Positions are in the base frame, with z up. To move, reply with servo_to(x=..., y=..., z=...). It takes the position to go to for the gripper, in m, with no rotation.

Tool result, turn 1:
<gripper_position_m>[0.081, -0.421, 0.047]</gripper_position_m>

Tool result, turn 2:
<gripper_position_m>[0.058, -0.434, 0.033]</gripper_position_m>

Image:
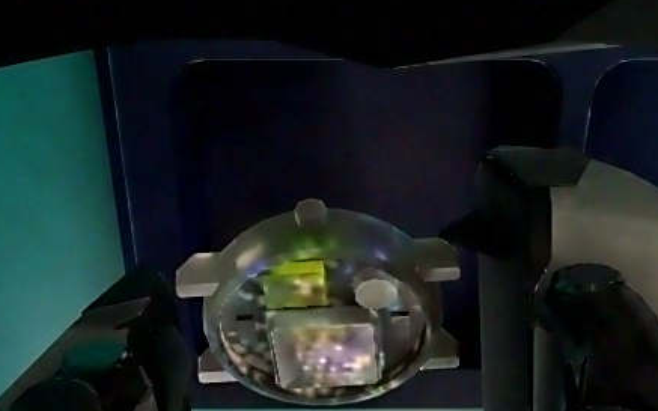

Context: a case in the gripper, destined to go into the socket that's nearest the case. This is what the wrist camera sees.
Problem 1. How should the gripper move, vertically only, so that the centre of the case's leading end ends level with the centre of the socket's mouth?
servo_to(x=0.058, y=-0.434, z=0.016)

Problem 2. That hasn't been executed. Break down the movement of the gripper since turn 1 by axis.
[-0.023, -0.013, -0.014]

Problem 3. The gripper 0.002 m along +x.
servo_to(x=0.060, y=-0.434, z=0.033)
